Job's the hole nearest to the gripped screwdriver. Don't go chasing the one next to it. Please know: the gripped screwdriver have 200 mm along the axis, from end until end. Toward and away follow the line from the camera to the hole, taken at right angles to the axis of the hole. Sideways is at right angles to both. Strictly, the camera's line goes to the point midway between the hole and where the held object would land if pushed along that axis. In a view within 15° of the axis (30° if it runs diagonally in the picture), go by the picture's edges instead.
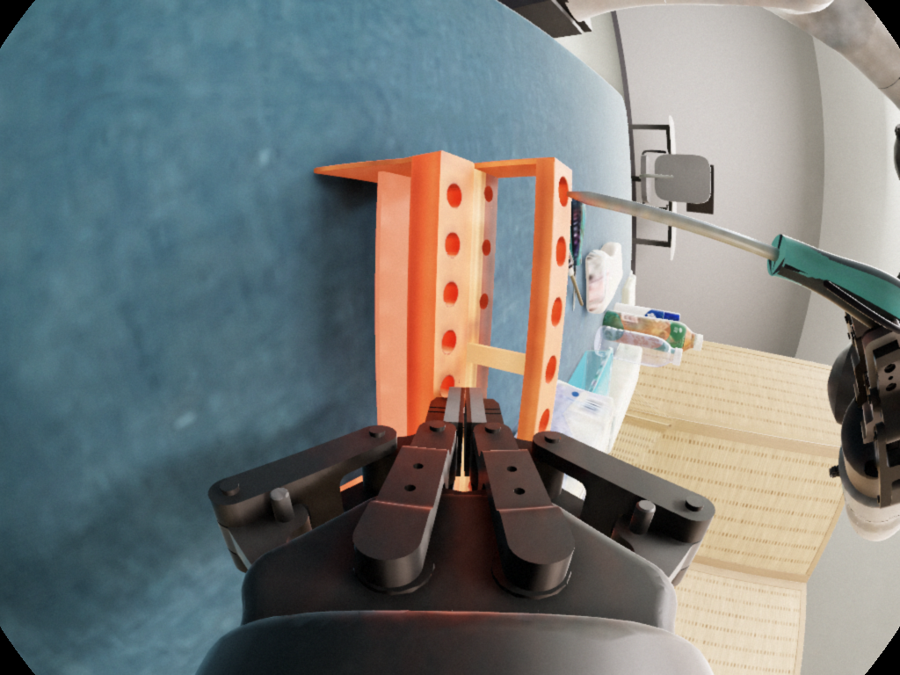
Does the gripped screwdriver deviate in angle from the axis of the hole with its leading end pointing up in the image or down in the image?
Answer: up
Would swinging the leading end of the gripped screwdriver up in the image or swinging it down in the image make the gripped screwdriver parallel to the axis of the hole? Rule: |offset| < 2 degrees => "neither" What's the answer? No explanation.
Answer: down
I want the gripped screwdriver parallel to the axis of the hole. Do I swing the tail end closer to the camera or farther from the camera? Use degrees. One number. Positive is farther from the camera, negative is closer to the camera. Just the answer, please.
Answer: -10.6
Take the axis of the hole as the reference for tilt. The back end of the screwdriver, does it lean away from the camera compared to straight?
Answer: Yes
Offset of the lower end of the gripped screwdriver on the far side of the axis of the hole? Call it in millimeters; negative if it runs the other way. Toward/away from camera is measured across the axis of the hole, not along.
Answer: 1.5
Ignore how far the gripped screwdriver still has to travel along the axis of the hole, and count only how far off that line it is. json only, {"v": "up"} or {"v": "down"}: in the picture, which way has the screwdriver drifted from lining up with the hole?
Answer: {"v": "down"}
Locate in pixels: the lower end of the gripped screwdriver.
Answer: [566, 193]
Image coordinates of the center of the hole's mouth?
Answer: [563, 191]
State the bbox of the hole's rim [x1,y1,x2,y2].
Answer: [558, 176, 568, 206]
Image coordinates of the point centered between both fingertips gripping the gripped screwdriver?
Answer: [872, 313]
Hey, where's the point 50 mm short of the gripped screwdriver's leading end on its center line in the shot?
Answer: [684, 222]
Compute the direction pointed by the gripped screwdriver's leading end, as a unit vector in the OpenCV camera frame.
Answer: [-0.90, -0.27, 0.35]
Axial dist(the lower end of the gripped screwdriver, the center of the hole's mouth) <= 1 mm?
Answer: yes
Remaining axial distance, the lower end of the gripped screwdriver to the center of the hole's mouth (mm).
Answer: 0.8 mm
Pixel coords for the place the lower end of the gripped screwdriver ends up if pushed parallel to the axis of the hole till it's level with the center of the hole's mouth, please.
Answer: [565, 193]
